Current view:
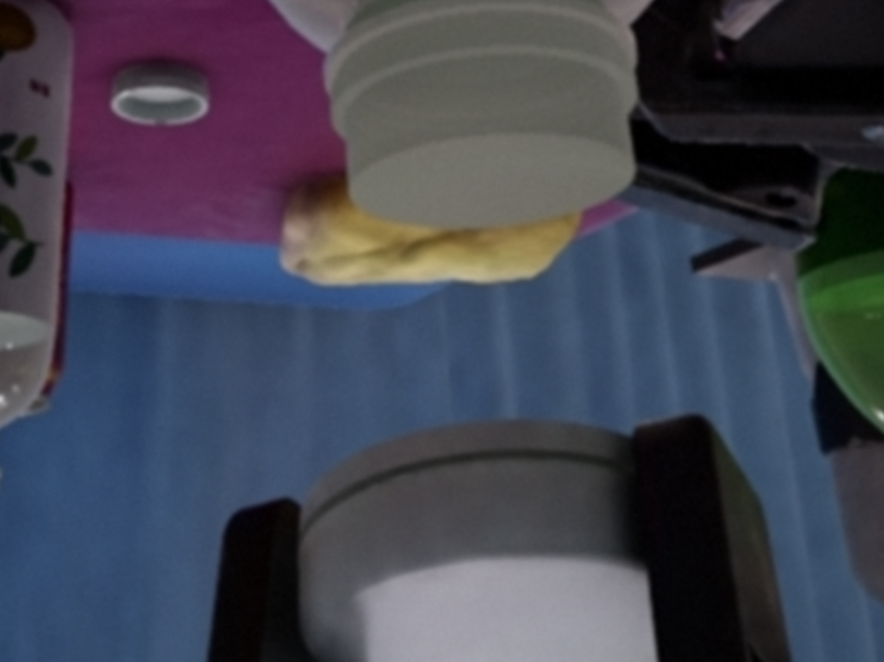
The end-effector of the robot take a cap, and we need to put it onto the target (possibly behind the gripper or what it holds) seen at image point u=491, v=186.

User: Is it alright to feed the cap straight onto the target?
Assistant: Not yet. Swing the cap's tail end 20.2° further from the camera, pivoting on its leading end. Move the cap 2.6 mm to the right and 12.0 mm further from the camera. Then slide it straight on.
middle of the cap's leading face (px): (495, 515)
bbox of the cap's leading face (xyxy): [300, 418, 691, 591]
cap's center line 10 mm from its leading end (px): (503, 615)
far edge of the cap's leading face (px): (503, 590)

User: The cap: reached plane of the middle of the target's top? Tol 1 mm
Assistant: no
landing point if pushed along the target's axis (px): (466, 154)
